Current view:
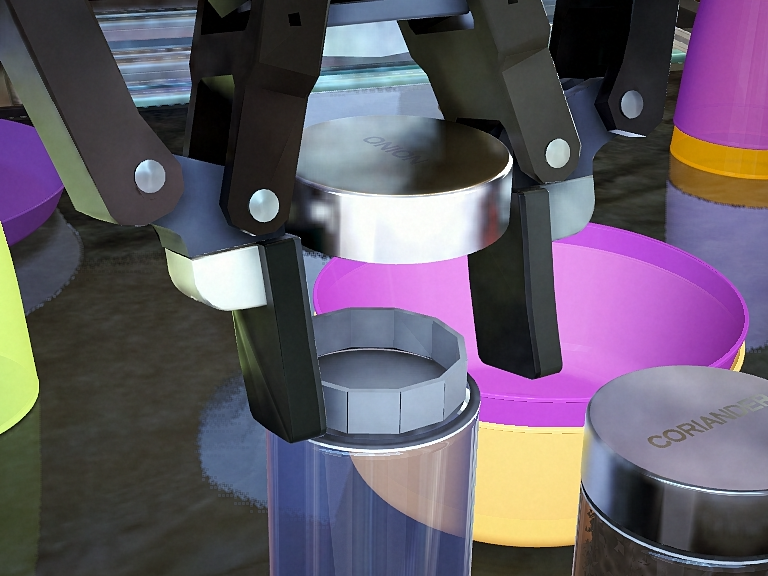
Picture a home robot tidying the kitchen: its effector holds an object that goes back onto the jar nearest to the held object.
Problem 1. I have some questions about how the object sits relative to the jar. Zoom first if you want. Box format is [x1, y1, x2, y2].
[220, 90, 620, 490]
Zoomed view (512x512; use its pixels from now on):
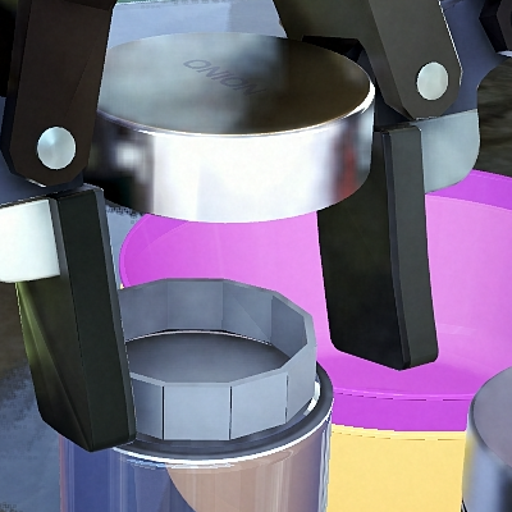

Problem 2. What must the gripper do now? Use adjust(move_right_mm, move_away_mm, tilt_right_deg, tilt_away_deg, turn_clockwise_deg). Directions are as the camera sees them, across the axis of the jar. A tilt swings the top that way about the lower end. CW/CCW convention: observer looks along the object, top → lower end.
adjust(-3.3, 1.6, 0, 2, 0)

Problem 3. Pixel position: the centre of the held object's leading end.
(220, 160)

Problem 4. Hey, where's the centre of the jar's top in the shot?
(196, 329)

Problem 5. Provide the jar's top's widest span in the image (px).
242

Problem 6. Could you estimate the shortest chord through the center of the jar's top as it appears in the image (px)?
110

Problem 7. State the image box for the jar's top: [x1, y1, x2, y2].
[75, 277, 317, 387]

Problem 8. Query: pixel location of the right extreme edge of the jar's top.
(317, 330)

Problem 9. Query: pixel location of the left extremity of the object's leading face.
(71, 157)

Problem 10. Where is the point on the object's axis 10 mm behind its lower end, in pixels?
(222, 95)

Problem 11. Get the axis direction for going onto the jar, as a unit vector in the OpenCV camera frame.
[-0.01, 0.91, 0.41]

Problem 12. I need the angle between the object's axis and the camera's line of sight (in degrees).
67

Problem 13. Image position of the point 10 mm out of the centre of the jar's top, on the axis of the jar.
(196, 270)

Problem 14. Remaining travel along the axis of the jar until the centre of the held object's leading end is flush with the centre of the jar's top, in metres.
0.0285 m

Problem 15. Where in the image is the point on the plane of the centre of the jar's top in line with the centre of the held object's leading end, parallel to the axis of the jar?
(217, 334)

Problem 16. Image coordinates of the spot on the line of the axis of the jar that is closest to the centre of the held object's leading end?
(198, 155)

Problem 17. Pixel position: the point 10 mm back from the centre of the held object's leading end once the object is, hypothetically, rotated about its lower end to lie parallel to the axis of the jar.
(221, 94)
